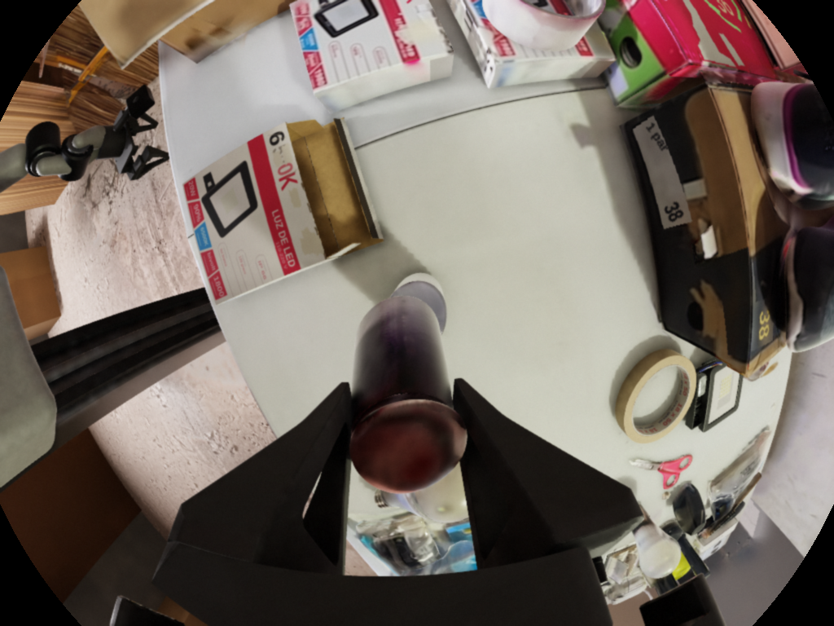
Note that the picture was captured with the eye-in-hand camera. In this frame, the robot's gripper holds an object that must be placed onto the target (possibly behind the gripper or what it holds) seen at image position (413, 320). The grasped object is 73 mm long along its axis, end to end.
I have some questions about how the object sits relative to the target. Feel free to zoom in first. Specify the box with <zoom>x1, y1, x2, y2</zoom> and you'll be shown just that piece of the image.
<zoom>230, 210, 560, 540</zoom>
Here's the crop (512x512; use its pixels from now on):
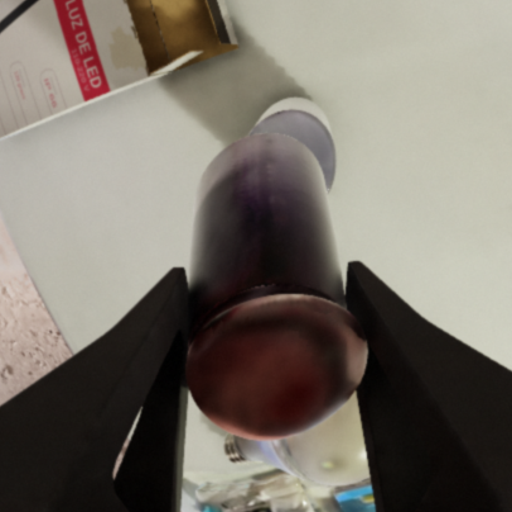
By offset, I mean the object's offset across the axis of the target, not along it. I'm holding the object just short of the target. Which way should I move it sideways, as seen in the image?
Right.
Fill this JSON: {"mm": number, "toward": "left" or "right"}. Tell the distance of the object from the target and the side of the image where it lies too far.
{"mm": 5.9, "toward": "left"}
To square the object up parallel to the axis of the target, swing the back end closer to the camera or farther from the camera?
Closer
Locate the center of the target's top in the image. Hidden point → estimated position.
(285,171)
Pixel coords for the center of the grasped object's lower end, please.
(258,204)
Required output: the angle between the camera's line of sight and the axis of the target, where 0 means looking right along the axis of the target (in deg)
15°
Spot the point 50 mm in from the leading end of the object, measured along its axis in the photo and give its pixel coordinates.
(265,325)
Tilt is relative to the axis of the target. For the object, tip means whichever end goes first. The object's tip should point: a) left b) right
b
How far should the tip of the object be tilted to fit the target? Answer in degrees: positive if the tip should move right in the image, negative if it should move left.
+11°
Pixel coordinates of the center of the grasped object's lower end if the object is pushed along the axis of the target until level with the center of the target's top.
(270,169)
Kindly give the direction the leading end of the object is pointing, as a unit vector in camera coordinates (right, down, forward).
[-0.08, -0.47, 0.88]
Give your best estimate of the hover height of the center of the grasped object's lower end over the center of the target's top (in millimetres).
42.6 mm
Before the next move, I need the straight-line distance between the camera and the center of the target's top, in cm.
19.2 cm
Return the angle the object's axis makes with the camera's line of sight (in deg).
33°
